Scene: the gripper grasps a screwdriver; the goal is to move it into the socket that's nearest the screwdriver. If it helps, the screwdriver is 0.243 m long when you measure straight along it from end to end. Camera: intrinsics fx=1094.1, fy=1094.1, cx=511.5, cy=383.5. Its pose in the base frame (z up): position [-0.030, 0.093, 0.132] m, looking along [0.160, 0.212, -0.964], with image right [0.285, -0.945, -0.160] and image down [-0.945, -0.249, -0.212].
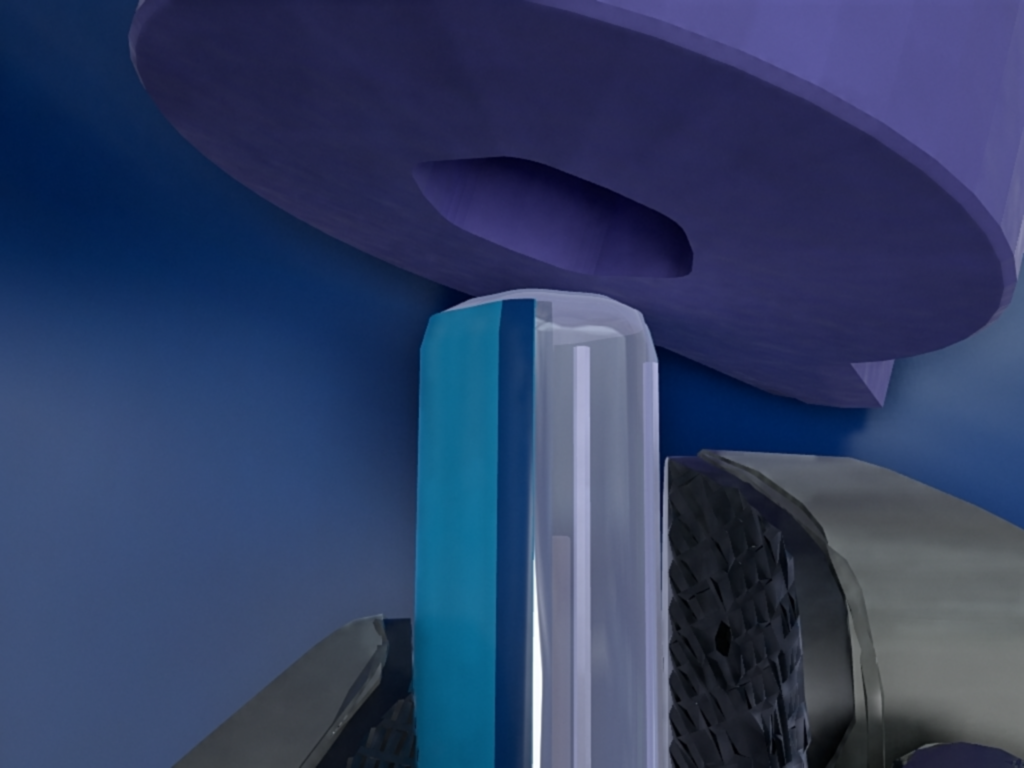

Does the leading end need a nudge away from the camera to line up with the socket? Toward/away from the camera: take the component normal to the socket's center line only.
no
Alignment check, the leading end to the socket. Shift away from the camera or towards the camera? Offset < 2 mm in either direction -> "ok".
towards
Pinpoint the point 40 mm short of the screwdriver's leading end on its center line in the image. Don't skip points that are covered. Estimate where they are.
(540, 737)
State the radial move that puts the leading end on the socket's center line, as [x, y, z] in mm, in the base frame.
[0.0, -2.2, 14.8]
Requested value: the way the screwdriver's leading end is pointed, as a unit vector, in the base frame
[0.96, 0.27, 0.06]
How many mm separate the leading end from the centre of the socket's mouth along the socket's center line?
3.3 mm
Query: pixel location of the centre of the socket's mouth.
(554, 223)
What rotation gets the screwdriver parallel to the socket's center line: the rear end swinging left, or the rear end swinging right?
left
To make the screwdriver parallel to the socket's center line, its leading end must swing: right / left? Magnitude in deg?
right, 16 degrees
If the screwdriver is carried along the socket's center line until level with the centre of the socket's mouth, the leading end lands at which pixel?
(551, 272)
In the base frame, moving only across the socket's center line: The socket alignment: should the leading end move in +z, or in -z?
+z
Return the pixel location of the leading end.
(541, 304)
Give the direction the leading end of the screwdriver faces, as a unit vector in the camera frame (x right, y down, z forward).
[0.01, -0.99, 0.16]
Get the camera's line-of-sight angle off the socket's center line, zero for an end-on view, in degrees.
72 degrees
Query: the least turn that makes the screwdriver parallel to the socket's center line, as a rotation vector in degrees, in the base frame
[0, 3, -16]
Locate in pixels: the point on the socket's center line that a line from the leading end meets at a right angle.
(542, 259)
